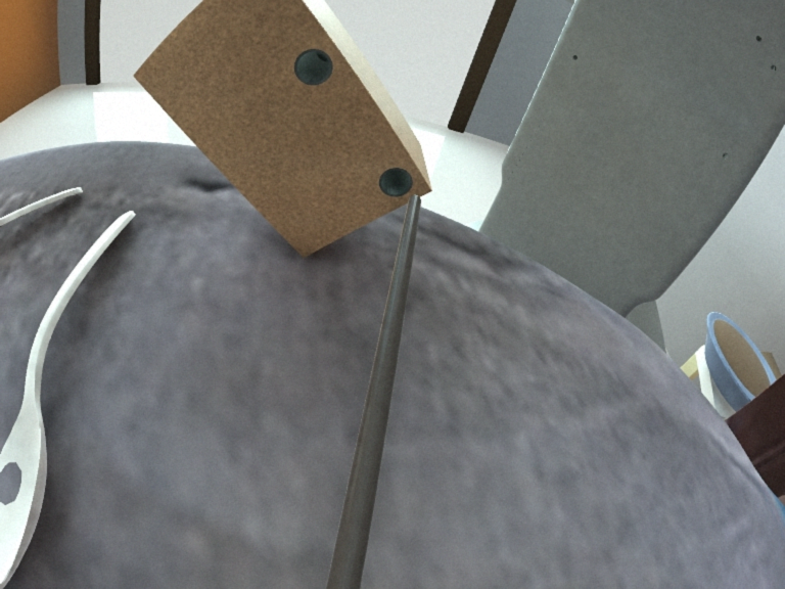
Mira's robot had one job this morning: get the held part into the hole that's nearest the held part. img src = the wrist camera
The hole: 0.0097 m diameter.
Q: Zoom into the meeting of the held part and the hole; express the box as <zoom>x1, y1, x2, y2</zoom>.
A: <zoom>340, 120, 480, 260</zoom>
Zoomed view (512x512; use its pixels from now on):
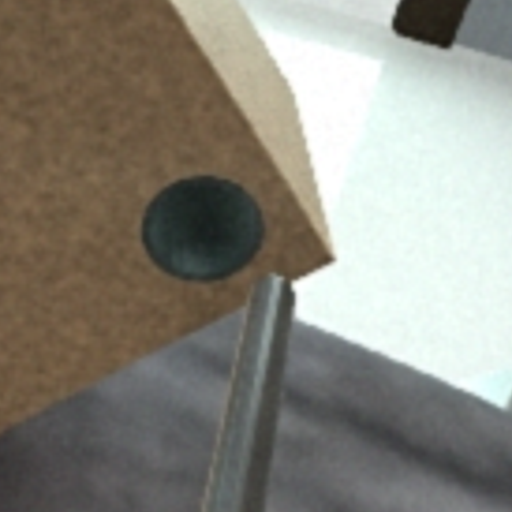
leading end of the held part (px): [273, 290]
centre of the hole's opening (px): [202, 230]
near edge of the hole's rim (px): [196, 184]
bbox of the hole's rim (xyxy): [151, 184, 254, 274]
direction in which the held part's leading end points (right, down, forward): [0.14, -0.71, 0.69]
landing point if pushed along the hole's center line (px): [261, 214]
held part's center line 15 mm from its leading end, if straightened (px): [289, 392]
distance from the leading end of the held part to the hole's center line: 5.7 mm
